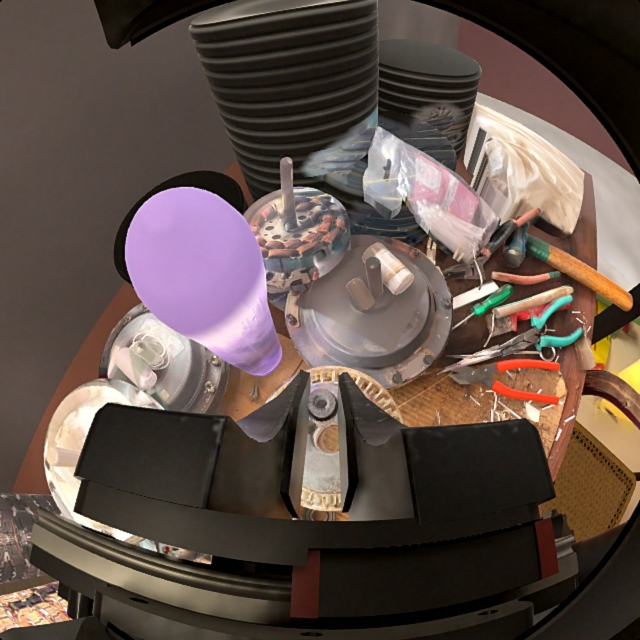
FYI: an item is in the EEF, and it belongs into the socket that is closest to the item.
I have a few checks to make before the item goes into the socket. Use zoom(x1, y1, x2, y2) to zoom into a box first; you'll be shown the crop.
zoom(270, 360, 370, 460)
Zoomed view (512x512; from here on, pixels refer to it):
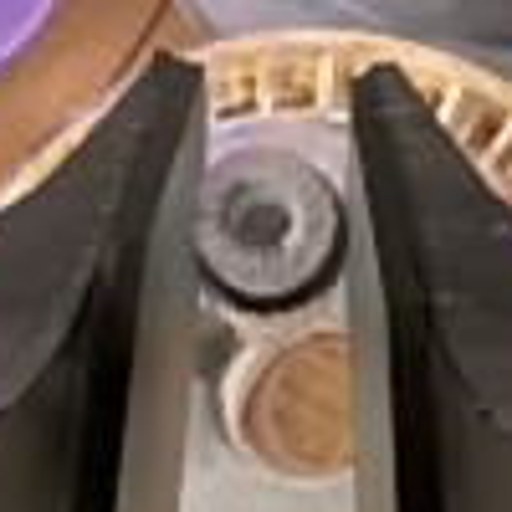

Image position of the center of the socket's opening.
(302, 400)

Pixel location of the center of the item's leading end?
(273, 306)

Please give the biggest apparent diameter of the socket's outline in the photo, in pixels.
168

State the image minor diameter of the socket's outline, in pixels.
163

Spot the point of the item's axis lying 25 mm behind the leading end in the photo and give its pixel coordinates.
(272, 295)

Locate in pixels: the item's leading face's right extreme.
(319, 306)

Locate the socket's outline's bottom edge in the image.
(303, 482)

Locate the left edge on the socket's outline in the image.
(218, 400)

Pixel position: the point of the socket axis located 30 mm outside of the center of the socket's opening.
(288, 396)

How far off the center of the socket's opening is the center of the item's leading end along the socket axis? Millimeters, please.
Hard to tell from nearly end-on: probably 0 to 23 mm. A look from the side would settle it.

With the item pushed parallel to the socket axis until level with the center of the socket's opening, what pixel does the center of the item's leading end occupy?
(283, 315)

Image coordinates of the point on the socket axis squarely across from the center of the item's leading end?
(294, 398)

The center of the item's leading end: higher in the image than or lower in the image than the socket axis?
higher

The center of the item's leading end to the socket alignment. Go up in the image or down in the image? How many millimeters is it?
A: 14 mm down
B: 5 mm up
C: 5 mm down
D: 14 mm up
A

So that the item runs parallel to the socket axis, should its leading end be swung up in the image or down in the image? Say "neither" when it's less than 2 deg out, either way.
neither

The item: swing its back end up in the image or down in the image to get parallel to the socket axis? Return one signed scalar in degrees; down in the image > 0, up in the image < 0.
-1

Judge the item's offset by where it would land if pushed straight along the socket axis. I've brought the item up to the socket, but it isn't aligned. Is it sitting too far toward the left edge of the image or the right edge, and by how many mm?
The left edge, 3 mm

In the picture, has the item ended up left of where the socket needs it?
Yes

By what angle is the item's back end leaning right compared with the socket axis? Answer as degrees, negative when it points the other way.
5

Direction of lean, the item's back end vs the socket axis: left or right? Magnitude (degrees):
5 deg right
